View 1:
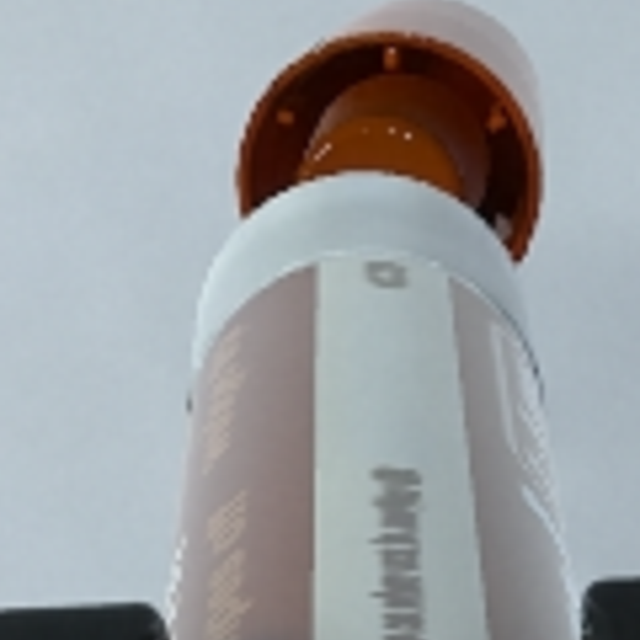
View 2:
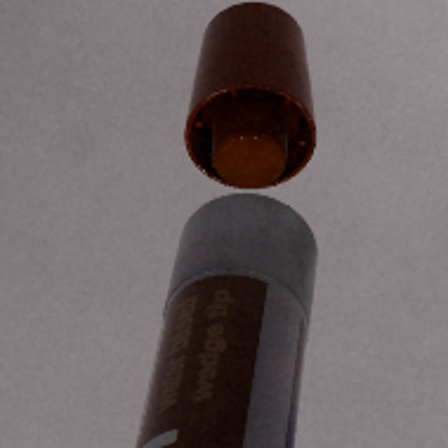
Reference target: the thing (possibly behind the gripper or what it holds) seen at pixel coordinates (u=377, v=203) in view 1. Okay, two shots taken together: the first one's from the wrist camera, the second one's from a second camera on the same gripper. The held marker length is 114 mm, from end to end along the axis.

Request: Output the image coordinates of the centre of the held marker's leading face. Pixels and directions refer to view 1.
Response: (362, 333)
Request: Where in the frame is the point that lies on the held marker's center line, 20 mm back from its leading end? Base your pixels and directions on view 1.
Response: (365, 445)
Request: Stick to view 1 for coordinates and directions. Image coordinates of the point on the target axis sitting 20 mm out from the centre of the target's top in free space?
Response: (334, 283)
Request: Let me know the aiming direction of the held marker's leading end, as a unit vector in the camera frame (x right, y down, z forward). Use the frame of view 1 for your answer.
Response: [0.01, -0.34, 0.94]
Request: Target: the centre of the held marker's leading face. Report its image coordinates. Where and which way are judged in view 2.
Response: (248, 250)
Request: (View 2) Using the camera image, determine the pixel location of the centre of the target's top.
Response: (249, 162)
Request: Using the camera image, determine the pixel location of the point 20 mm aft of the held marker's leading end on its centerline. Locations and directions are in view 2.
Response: (232, 346)
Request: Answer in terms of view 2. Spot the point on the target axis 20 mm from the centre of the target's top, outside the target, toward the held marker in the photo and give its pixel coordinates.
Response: (246, 258)
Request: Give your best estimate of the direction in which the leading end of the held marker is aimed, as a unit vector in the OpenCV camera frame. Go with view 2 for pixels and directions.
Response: [0.15, -0.60, 0.79]
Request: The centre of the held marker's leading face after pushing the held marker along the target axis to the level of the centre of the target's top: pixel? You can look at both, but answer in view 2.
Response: (251, 145)
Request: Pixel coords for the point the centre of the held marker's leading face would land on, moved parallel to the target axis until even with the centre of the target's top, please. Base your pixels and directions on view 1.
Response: (407, 242)
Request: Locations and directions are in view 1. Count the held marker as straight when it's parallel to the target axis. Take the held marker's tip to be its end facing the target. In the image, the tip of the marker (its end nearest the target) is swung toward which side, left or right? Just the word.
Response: left
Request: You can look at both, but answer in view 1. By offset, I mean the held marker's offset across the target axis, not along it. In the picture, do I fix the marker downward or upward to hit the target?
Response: Fix it upward in the picture.
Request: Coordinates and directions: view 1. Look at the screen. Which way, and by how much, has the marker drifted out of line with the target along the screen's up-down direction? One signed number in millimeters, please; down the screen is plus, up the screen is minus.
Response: +2.3 mm
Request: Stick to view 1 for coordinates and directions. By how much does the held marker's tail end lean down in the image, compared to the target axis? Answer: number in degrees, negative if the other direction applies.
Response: 1.2
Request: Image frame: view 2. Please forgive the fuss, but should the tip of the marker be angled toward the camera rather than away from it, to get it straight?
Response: Yes
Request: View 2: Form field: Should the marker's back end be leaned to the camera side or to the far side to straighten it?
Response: The back end should be leaned 5.6° to the far side.
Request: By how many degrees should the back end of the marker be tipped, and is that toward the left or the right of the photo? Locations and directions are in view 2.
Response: 4.6°, toward the right.
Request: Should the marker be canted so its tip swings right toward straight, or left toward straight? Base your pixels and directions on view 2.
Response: Left
